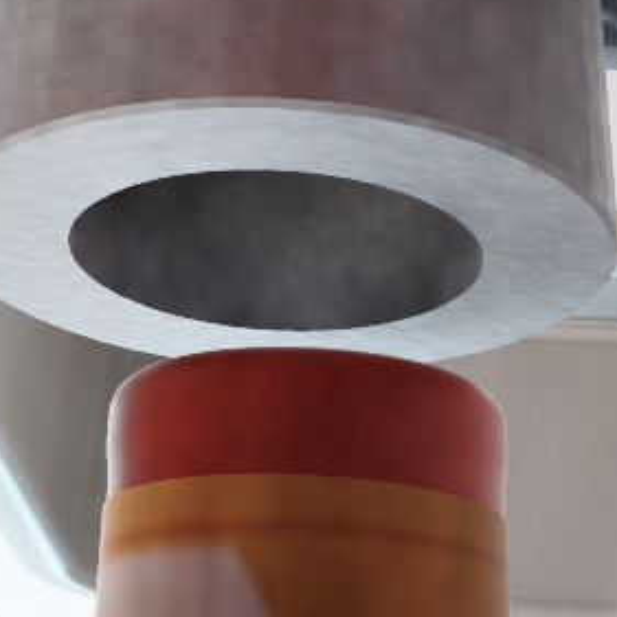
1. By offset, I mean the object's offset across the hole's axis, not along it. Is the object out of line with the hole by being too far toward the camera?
No

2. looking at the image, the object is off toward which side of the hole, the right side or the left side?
the right side

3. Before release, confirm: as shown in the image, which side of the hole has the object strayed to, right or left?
Right

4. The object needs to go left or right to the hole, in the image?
Left

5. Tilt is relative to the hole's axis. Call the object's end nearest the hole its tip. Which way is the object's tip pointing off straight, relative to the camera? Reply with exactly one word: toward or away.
toward

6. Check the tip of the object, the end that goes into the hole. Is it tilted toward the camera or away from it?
Toward the camera
